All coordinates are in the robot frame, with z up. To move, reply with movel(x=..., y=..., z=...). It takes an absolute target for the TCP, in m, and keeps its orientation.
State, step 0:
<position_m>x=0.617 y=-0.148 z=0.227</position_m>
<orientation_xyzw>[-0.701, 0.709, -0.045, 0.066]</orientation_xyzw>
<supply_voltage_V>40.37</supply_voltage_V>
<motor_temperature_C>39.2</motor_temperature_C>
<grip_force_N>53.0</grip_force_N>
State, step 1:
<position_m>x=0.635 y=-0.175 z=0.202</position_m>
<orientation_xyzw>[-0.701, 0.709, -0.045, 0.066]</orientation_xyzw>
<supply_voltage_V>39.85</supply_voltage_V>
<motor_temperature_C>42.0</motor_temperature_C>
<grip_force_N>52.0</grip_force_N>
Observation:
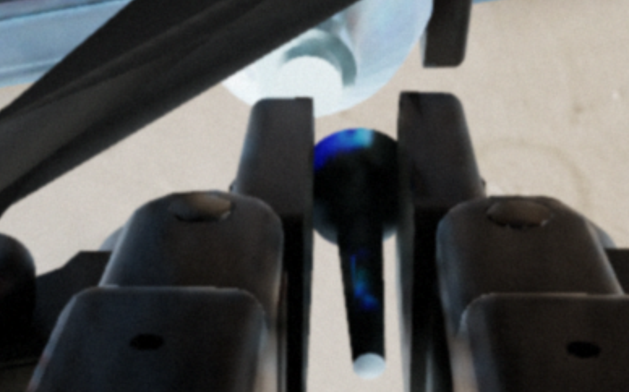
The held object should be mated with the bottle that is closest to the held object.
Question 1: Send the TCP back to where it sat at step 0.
movel(x=0.617, y=-0.148, z=0.227)
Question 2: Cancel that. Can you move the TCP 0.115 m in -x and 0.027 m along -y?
movel(x=0.520, y=-0.202, z=0.202)
